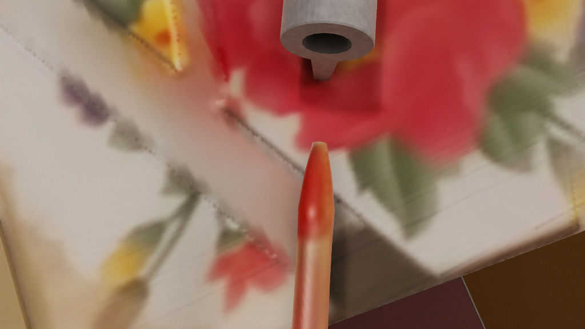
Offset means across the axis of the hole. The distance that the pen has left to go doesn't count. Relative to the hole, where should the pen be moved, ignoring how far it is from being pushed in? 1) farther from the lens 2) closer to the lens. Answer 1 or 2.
1

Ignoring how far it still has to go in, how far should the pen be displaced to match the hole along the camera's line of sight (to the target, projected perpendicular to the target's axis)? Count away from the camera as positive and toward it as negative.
+2.7 mm

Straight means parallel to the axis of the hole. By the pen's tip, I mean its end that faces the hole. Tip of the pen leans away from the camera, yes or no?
Yes

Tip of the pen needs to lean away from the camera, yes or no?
No
